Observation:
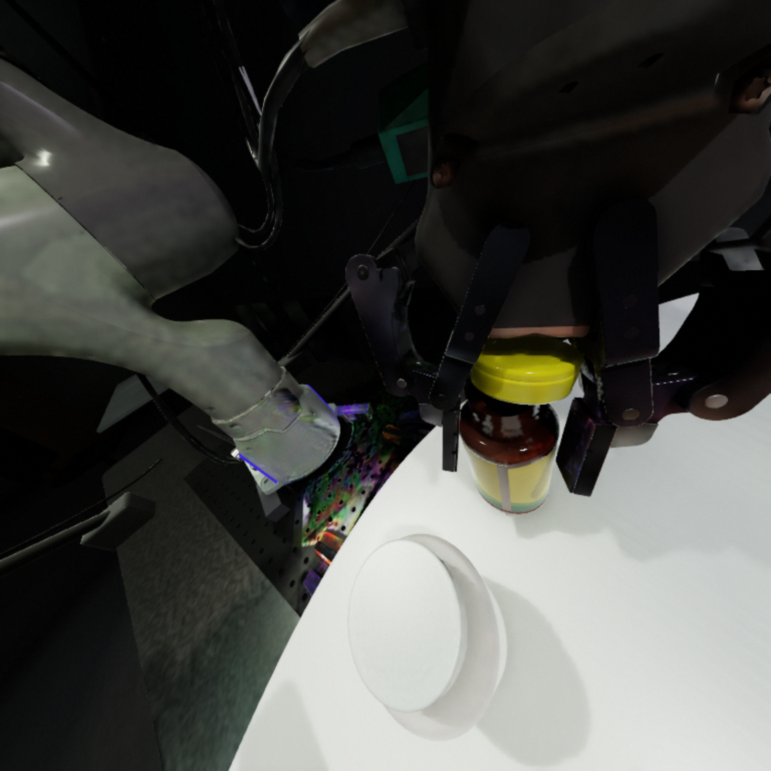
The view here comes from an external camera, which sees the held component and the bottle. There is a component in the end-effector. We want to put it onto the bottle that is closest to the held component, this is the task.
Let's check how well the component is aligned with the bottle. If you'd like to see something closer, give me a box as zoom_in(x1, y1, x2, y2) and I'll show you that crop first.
zoom_in(400, 300, 620, 520)
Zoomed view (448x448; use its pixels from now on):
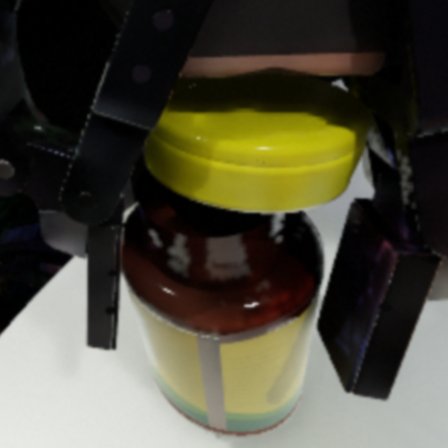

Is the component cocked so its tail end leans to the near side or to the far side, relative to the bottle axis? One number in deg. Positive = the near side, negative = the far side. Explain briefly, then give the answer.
Lower end at (238, 159)
10 mm back along its center line: (246, 118)
If it were straight, that would be at (237, 125)
The difference has a component of 7.6 px to the far side
At about 3.1 px/mm, that's 7.6 / 3.1 = 2.5 mm
Its tail end leans asin(2.5 / 10) = 14° that way, so its lower end points to the near side
Final answer: -14

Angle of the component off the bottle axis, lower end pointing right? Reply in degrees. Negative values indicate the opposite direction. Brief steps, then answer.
Lower end at (238, 159)
10 mm back along its center line: (246, 118)
If it were straight, that would be at (237, 125)
The difference has a component of 9.3 px right
At about 5.52 px/mm, that's 9.3 / 5.52 = 1.7 mm
Its tail end leans asin(1.7 / 10) = 10° that way, so its lower end points left
Final answer: -10

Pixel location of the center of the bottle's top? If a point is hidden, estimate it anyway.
(205, 184)

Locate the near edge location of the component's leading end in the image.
(249, 212)

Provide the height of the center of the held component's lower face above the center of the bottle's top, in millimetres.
8.1 mm

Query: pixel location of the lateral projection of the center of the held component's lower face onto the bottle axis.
(203, 160)

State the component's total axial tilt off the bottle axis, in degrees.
17°
